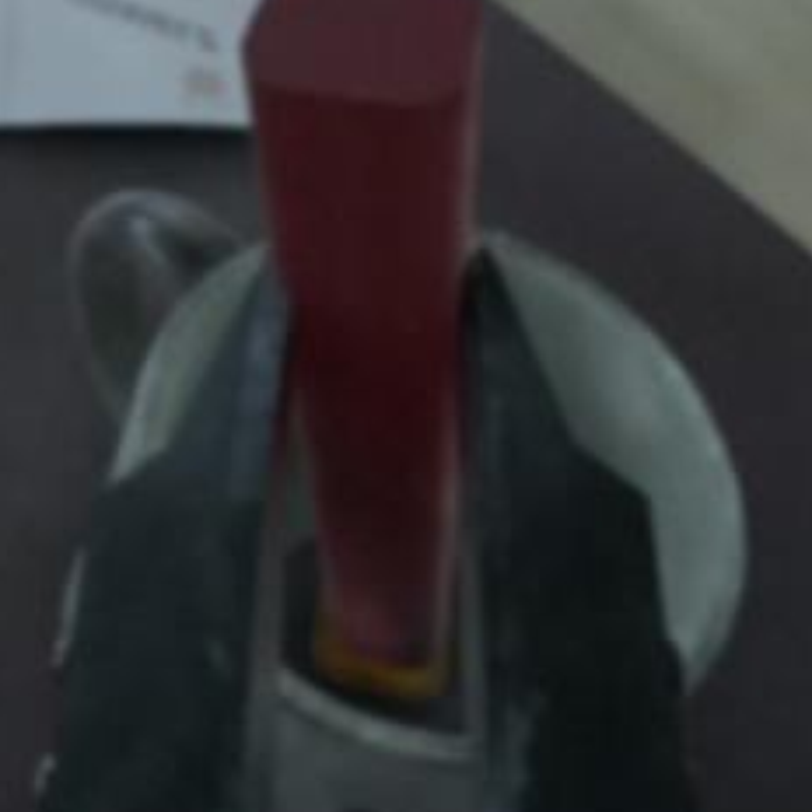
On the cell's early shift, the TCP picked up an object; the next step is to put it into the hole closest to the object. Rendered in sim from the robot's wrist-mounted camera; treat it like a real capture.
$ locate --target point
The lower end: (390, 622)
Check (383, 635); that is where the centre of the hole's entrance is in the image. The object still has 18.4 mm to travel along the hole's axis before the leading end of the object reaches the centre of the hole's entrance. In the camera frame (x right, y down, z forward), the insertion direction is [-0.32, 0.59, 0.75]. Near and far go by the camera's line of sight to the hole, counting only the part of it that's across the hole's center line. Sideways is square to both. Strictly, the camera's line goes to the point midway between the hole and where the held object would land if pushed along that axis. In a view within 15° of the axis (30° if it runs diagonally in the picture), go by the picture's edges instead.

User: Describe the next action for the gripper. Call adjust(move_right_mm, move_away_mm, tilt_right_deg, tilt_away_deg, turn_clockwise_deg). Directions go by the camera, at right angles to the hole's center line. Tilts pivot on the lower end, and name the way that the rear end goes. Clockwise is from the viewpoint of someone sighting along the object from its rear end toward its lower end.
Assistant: adjust(0.2, 7.5, 11, 13, -5)

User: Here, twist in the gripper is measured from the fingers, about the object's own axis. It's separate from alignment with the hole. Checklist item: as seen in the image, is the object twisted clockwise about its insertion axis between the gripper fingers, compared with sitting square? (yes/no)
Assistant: Yes

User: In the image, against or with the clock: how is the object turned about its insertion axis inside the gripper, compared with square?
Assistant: with the clock

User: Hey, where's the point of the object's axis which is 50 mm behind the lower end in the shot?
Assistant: (382, 476)

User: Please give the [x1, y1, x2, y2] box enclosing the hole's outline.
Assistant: [326, 584, 439, 687]

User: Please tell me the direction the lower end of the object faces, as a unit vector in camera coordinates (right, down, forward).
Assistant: [-0.05, 0.53, 0.85]

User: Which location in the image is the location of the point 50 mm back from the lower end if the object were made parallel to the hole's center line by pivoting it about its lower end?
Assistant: (498, 449)

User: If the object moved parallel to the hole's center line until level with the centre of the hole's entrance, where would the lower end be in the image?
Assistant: (362, 668)
